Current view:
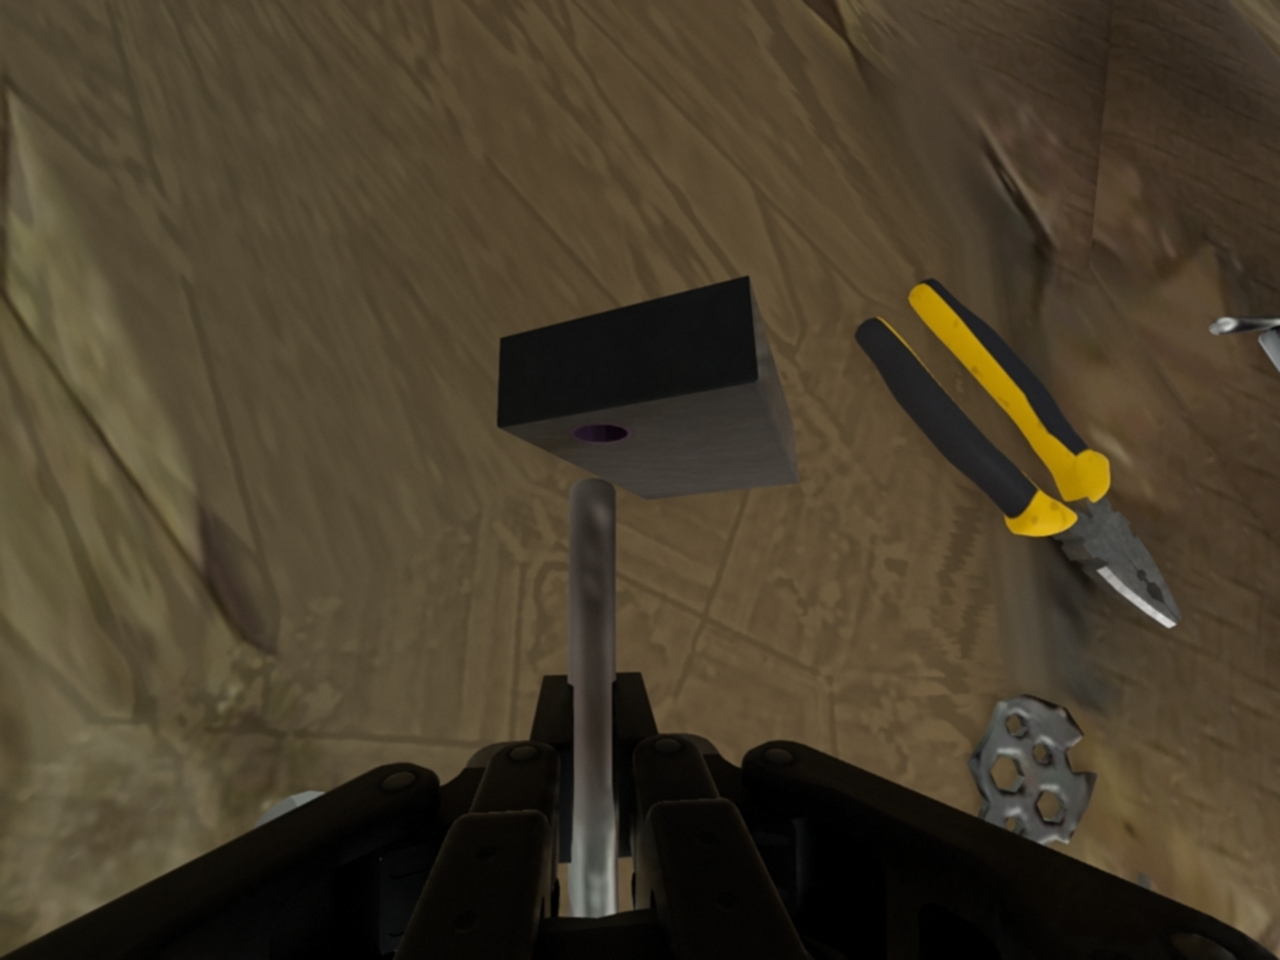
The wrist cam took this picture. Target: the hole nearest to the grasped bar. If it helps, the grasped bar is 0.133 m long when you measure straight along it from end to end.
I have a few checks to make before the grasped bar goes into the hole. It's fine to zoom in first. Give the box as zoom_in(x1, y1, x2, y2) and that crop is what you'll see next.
zoom_in(410, 360, 730, 680)
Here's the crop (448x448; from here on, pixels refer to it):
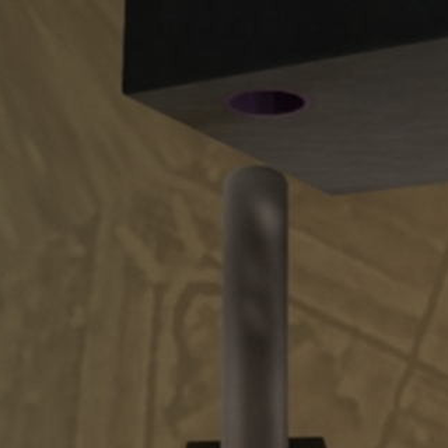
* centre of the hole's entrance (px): (267, 103)
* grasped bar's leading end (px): (255, 164)
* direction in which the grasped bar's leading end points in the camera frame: [-0.02, -0.99, 0.12]
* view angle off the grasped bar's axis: 83 degrees
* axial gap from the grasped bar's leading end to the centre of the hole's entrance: 0.0111 m
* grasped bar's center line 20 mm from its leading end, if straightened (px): (256, 272)
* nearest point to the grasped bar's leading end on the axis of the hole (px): (268, 161)
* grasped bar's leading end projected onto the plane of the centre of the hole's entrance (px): (254, 107)

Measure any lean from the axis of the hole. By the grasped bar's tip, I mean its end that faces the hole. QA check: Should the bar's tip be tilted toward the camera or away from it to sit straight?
The tip should be tilted 7° away from the camera.

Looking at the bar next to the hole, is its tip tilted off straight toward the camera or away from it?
Its tip is tilted off toward the camera.

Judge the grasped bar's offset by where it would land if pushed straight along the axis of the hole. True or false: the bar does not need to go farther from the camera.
True
